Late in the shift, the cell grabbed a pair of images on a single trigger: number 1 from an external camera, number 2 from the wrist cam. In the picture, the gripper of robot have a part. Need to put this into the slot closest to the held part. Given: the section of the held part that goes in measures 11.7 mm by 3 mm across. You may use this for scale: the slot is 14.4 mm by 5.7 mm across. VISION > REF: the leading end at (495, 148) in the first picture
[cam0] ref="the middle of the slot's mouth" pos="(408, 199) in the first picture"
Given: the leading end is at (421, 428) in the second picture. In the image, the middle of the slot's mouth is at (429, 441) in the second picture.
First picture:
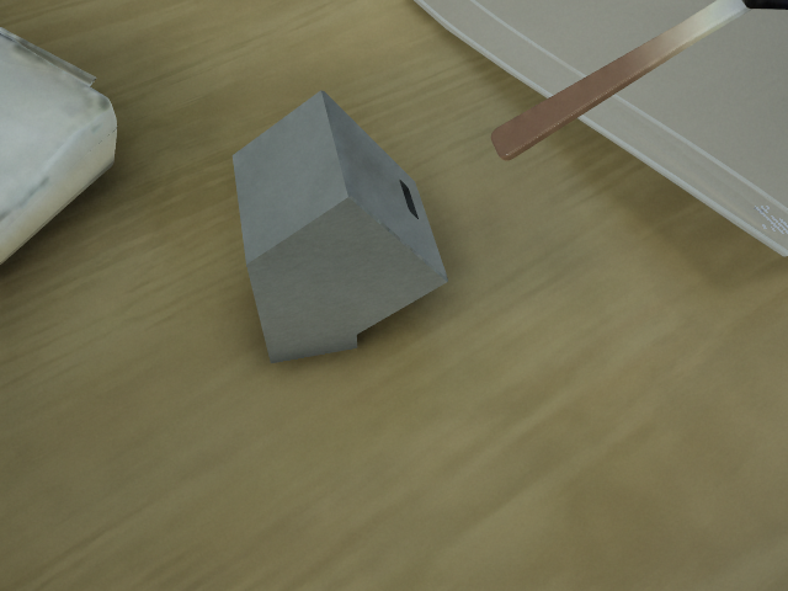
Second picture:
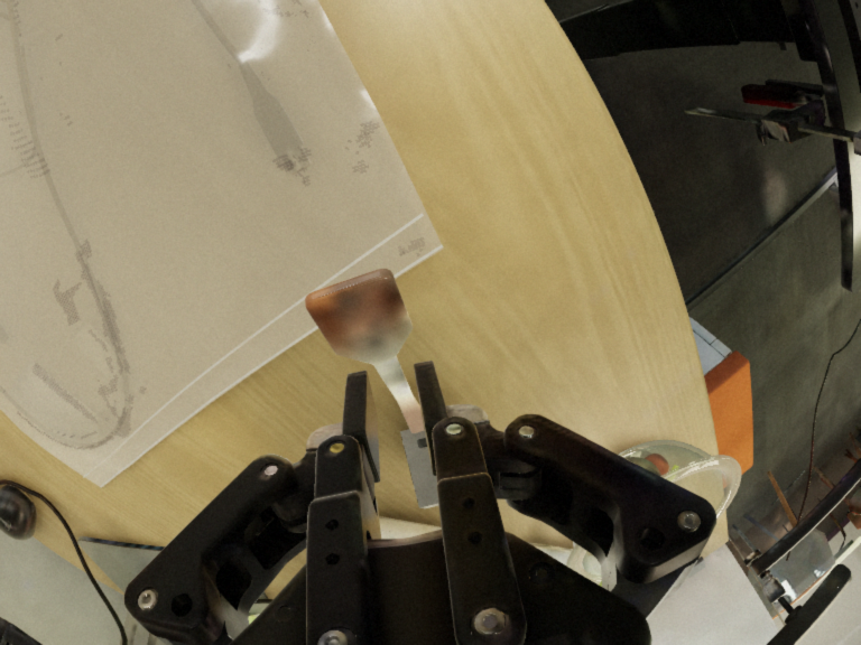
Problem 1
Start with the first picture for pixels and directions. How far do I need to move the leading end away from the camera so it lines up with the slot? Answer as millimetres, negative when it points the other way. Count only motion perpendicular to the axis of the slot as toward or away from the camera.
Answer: -1.6
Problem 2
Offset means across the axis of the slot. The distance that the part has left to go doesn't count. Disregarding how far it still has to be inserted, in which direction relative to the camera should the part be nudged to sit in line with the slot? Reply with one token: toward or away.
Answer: toward
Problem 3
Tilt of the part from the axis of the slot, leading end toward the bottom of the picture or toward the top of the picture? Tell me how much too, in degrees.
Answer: 1° up
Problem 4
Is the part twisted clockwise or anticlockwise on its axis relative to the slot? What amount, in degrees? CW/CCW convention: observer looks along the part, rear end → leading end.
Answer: 4° anticlockwise
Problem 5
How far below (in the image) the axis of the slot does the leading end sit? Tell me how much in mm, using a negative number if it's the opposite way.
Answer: 1.2
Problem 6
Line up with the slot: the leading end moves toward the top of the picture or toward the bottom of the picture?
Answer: Up
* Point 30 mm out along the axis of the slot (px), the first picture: (493, 145)
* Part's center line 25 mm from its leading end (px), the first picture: (572, 102)
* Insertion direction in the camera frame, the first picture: [-0.81, 0.48, 0.34]
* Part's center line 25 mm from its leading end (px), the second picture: (415, 417)
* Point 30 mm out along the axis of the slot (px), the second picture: (423, 432)
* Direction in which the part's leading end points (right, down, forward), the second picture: [0.10, 0.45, 0.89]
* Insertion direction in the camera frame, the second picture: [0.11, 0.43, 0.90]
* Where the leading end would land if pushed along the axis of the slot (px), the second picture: (427, 438)
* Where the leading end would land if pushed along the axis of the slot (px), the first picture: (412, 201)
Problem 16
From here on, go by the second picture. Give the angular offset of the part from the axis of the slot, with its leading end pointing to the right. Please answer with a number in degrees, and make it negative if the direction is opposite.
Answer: 0
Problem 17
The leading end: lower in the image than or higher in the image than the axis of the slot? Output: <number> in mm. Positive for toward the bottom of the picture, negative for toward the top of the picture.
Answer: -1.9
